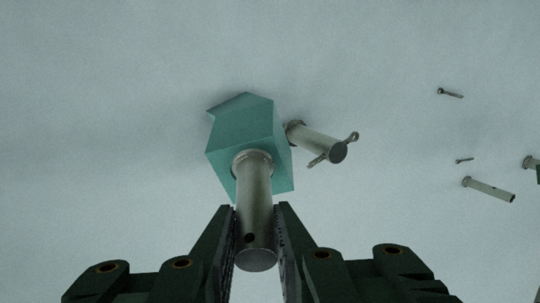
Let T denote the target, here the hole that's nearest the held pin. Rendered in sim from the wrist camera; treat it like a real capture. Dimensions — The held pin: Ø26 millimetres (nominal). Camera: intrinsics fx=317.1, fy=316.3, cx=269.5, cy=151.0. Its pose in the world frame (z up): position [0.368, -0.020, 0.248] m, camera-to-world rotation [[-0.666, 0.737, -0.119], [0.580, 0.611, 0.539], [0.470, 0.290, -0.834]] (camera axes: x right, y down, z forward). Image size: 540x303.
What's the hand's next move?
Tilt the held pin's tail end 4.5° to the left, pivoting on its leading end. Shift the held pin 13 mm further from the camera. Then slide it straight in.
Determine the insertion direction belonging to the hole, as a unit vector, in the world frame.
[-0.55, 0.07, -0.83]
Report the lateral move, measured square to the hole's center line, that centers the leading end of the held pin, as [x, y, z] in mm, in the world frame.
[7.7, 9.2, -4.2]
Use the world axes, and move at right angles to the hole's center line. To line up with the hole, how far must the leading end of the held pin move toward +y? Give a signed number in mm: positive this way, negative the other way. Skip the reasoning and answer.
+9
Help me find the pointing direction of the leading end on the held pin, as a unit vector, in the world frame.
[-0.50, 0.01, -0.86]
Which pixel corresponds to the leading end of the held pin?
[253, 164]
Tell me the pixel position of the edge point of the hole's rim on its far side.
[250, 186]
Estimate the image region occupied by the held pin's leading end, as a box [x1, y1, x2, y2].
[231, 148, 274, 180]
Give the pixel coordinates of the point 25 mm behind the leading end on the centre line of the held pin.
[254, 194]
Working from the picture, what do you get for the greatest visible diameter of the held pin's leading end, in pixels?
43
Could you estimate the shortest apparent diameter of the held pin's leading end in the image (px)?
32
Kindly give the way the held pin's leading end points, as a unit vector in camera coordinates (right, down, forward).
[-0.06, -0.61, 0.79]
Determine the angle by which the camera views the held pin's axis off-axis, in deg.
40.4
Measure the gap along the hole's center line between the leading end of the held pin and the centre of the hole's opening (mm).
9
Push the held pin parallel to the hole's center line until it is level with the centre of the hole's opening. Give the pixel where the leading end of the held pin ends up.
[253, 155]
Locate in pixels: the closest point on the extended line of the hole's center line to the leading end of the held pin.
[250, 180]
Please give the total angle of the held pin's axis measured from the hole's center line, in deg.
4.5
